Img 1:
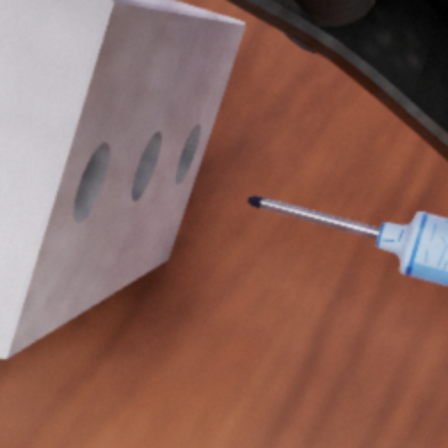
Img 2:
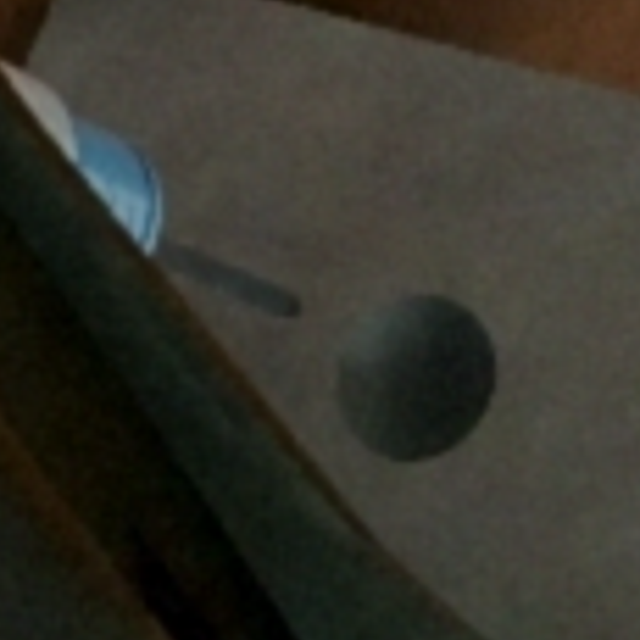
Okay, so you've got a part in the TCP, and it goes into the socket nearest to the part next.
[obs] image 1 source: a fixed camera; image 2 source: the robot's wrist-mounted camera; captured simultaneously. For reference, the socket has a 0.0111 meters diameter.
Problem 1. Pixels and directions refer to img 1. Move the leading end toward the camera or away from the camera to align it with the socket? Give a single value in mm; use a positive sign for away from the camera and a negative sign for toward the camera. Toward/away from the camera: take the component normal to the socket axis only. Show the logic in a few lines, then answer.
Img 1: leading end at (248, 199), socket at (146, 166)
Img 2: leading end at (295, 309), socket at (415, 377)
Let g be the gap along the axis, d the offset away from img 1's camera, and s the offset downward in img 1
s ≈ -0.5 mm
In img 1 it looks 15.7 mm out along the axis: 0.97 g + 0.23 d = 15.7
In img 2 it looks 8.1 mm out along the axis: 0.49 g + 0.87 d + 0.04 s = 8.1
Solving: g = 16.1 mm, d = 0.3 mm
Answer: -0.3
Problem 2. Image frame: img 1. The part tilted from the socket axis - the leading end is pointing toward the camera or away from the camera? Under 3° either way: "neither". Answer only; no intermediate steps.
neither
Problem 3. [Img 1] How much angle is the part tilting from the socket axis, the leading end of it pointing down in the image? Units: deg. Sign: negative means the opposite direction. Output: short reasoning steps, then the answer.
Leading end at (248, 199)
20 mm back along its center line: (384, 235)
If it were straight, that would be at (380, 246)
The difference has a component of 11.3 px up in the image
At about 7.07 px/mm, that's 11.3 / 7.07 = 1.6 mm
Its tail end leans asin(1.6 / 20) = 5° that way, so its leading end points down in the image
Answer: 5
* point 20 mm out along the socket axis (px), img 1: (272, 211)
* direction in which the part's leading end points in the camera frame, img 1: [-0.91, -0.27, 0.30]
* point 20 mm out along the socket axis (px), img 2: (274, 286)
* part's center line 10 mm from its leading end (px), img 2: (213, 273)
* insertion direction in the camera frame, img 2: [0.55, 0.33, 0.77]
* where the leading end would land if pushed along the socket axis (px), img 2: (406, 381)
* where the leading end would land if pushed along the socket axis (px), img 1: (148, 164)
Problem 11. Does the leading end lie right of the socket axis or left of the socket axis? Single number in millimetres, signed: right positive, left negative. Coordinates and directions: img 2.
-0.6
